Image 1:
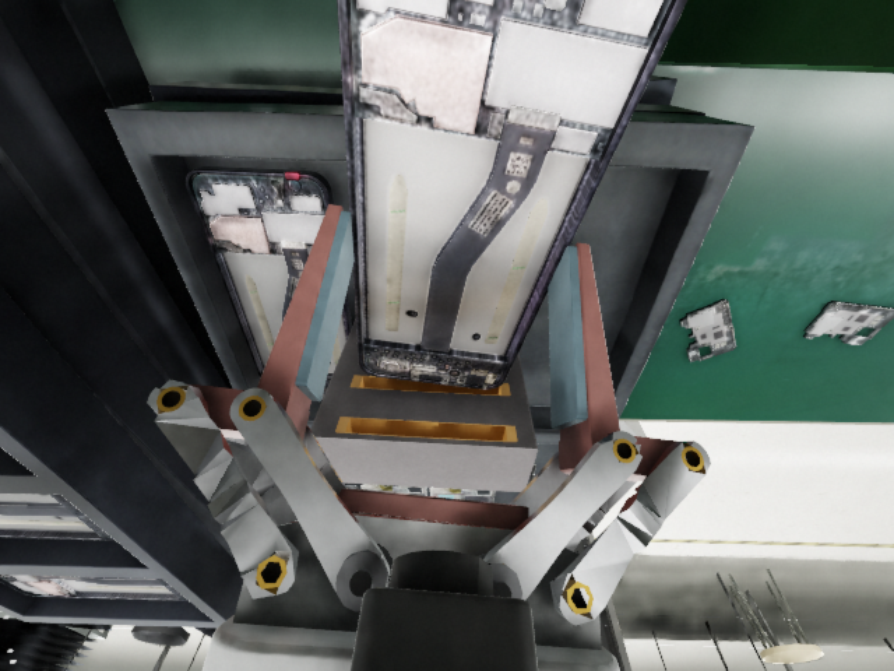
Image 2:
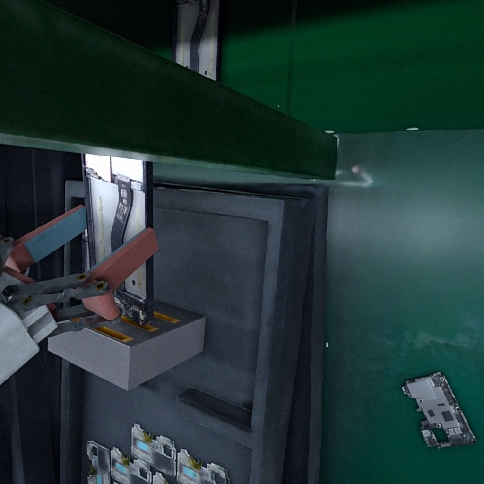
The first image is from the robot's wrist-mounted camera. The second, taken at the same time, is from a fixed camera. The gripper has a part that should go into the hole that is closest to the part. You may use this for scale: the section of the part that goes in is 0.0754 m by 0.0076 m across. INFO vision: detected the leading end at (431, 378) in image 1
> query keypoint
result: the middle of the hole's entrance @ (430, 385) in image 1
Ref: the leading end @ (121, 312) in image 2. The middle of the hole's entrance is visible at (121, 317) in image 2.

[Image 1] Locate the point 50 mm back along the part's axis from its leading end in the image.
(444, 313)

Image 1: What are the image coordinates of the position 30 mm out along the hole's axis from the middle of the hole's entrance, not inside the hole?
(432, 342)

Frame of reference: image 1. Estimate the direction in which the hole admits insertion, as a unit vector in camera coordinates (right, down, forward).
[-0.05, 0.80, 0.60]

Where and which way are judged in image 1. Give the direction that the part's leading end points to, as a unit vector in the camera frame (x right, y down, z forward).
[-0.15, 0.65, 0.75]

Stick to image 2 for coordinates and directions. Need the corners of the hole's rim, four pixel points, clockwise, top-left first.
(90, 308), (98, 306), (154, 327), (147, 330)

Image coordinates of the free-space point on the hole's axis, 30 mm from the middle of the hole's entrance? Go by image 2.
(122, 287)

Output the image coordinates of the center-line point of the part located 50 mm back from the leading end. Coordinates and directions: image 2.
(119, 264)

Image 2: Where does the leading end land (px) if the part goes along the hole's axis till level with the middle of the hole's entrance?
(121, 317)

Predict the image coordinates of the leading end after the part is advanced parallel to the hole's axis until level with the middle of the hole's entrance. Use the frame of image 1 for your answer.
(431, 385)

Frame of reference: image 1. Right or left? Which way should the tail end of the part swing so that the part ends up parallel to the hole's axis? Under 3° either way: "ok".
left

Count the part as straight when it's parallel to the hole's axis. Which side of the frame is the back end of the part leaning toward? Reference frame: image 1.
Right

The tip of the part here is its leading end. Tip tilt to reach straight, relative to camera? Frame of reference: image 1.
12° toward the camera.
